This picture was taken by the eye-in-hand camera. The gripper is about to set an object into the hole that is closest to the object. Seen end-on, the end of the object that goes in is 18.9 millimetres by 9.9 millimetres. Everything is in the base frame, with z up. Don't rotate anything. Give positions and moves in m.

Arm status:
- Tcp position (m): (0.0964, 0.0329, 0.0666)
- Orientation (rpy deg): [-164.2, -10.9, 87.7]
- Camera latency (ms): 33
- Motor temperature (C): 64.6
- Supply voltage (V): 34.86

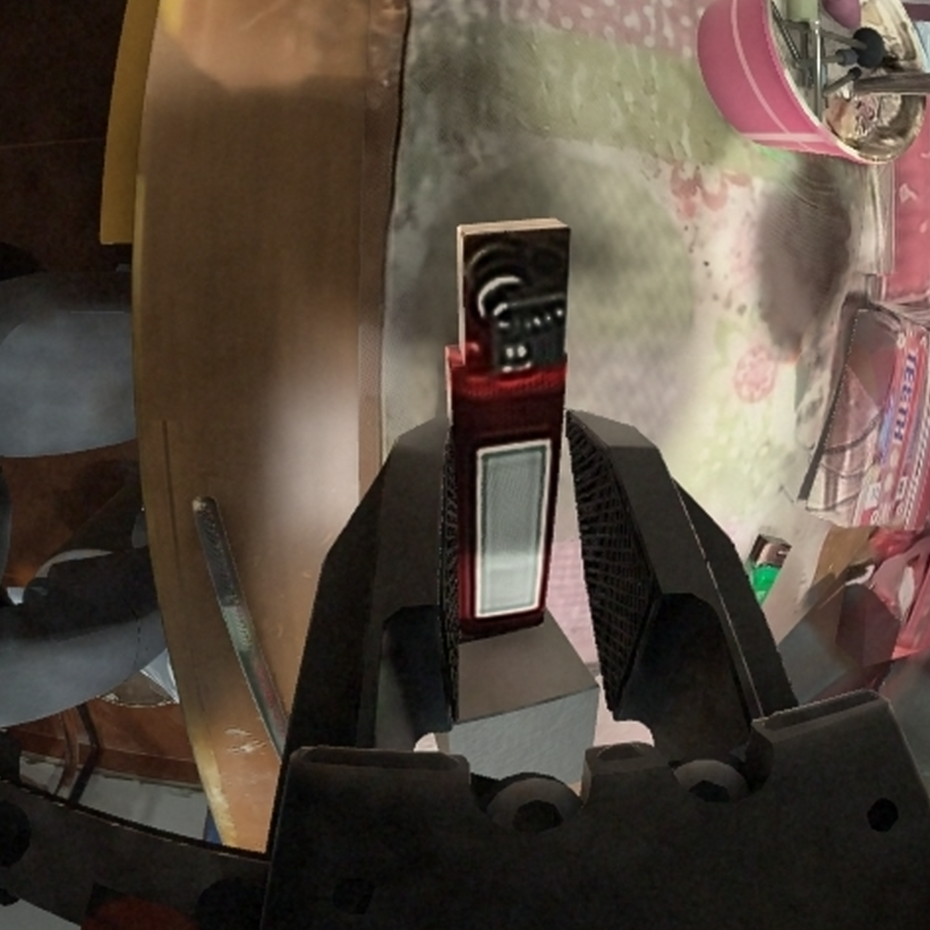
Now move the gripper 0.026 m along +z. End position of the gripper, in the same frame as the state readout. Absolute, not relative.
(0.0964, 0.0329, 0.0926)
